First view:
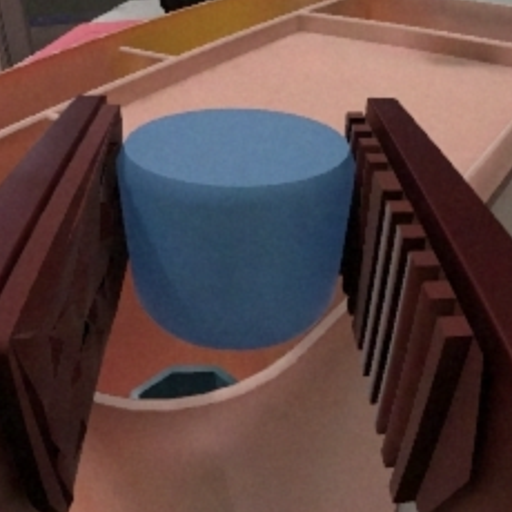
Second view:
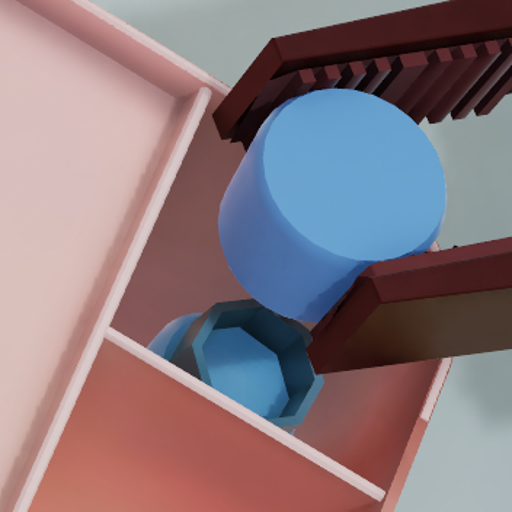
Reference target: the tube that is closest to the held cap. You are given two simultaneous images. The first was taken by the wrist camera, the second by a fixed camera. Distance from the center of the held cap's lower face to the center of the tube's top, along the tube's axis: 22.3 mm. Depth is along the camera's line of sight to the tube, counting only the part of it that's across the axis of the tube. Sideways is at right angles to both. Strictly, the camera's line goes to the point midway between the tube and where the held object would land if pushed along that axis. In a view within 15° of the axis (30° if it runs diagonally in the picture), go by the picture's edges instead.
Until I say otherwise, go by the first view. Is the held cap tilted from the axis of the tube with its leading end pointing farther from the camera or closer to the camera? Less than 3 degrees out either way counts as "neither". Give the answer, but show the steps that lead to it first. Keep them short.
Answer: Leading end at x=235, y=292
20 mm back along its center line: x=236, y=148
If it were straight, that would be at x=216, y=155
The difference has a component of 5.2 px farther from the camera
At about 3.85 px/mm, that's 5.2 / 3.85 = 1.4 mm
Its rear end leans asin(1.4 / 20) = 4° that way, so its leading end points closer to the camera
Final answer: closer

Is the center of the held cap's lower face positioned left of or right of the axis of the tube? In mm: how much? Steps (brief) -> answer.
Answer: Leading end at x=235, y=292, tube at x=187, y=410
Gap along the axis ≈ 22.3 mm
Pushed straight on, it lands at x=250, y=402
Its miss has a component of 63.3 px right
Scale that way ≈ 6.52 px/mm
Offset = 63.3 / 6.52 = 9.7 mm
Final answer: 9.7 mm right
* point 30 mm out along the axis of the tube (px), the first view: x=150, y=254
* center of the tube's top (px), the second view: x=258, y=363
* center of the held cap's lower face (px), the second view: x=303, y=244
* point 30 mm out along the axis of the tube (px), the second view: x=355, y=288
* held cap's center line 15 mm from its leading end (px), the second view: x=340, y=194
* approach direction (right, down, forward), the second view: [-0.48, 0.34, 0.81]
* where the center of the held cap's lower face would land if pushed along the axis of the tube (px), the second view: x=233, y=300

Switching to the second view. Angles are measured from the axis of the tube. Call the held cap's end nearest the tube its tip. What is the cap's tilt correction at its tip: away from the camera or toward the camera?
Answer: The tip needs 2° toward the camera.
